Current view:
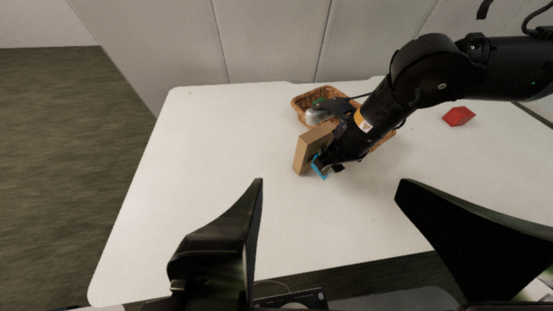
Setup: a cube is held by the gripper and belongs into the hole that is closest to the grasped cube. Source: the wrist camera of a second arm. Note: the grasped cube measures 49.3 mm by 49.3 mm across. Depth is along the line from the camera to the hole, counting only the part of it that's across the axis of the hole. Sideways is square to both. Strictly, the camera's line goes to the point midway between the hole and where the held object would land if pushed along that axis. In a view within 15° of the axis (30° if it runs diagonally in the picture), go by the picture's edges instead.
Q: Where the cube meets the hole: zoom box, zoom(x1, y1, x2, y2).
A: zoom(270, 110, 370, 210)
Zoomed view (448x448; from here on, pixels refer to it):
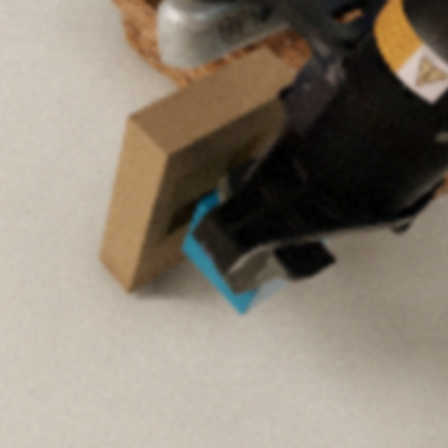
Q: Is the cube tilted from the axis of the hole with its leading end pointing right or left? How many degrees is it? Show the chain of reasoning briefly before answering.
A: Leading end at [224, 205]
10 mm back along its center line: [236, 218]
If it were straight, that would be at [236, 218]
The difference has a component of 0.2 px left
At about 1.9 px/mm, that's 0.2 / 1.9 = 0.1 mm
Its back end leans asin(0.1 / 10) = 1° that way, so its leading end points right
Answer: Right, 1°
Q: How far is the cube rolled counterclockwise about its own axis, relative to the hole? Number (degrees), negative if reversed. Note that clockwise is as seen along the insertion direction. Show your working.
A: Across its leading end, its midline runs from [189, 226] to [257, 184]
Matched to the hole, that would run from [189, 225] to [256, 185]
So it's rolled about 2° counterclockwise
Answer: 2
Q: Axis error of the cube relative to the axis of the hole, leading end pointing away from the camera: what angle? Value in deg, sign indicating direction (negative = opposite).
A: -1
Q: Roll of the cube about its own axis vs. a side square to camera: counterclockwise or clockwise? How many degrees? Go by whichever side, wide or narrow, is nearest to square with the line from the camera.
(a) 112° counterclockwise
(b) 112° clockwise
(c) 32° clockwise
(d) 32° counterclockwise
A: c
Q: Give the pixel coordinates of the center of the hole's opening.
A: [209, 189]
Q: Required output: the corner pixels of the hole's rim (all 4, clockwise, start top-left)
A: [183, 181], [257, 139], [232, 197], [164, 237]
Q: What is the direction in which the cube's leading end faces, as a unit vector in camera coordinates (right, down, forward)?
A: [-0.56, -0.70, 0.45]
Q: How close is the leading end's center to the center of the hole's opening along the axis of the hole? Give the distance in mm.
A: 13.5 mm
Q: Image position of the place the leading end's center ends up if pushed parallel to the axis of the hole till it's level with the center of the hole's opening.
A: [207, 188]
